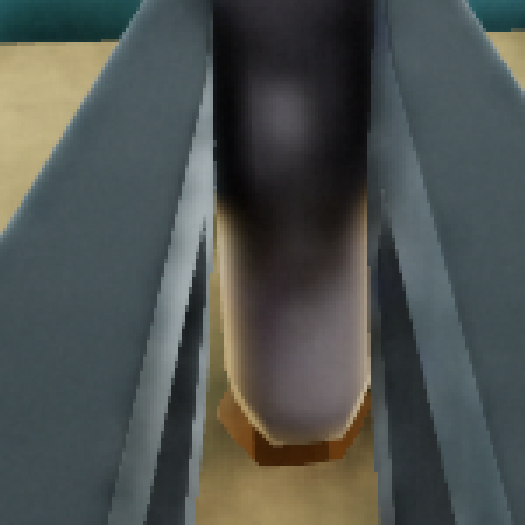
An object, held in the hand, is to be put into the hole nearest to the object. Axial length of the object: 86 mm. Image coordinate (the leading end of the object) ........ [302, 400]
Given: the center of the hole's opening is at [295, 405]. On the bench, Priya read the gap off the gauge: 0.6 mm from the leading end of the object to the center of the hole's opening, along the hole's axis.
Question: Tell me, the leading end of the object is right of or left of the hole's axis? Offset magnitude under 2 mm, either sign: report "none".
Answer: none
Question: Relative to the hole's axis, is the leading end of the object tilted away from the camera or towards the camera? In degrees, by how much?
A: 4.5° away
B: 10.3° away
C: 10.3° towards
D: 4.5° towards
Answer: A
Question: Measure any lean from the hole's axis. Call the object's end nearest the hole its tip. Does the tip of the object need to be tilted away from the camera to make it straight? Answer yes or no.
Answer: no
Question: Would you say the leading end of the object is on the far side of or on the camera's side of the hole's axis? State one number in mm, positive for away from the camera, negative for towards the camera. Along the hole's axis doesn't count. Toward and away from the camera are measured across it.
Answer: 0
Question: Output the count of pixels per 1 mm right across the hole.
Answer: 14.3
